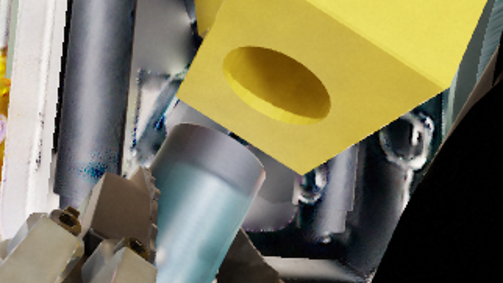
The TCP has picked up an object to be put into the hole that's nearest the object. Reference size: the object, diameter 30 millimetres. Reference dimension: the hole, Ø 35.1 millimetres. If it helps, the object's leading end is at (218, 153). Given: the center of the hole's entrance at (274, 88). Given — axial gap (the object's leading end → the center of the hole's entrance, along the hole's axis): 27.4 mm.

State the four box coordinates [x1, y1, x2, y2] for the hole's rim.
[222, 46, 330, 124]
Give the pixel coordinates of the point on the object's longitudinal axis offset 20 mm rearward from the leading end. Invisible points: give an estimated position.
(185, 213)
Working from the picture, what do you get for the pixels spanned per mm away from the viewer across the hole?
1.8
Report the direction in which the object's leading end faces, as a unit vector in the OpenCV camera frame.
[0.47, -0.83, 0.29]
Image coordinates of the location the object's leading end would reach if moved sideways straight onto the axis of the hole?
(233, 161)
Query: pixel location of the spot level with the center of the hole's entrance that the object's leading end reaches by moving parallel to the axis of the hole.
(260, 79)
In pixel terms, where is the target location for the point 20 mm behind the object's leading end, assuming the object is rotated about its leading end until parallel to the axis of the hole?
(184, 212)
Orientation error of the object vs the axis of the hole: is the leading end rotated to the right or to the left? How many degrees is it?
1 degree left
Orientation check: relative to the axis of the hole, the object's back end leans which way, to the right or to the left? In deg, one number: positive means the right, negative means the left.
1
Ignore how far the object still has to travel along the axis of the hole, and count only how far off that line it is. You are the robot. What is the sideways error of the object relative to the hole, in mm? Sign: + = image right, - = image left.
-4.9 mm
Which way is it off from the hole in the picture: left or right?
Left
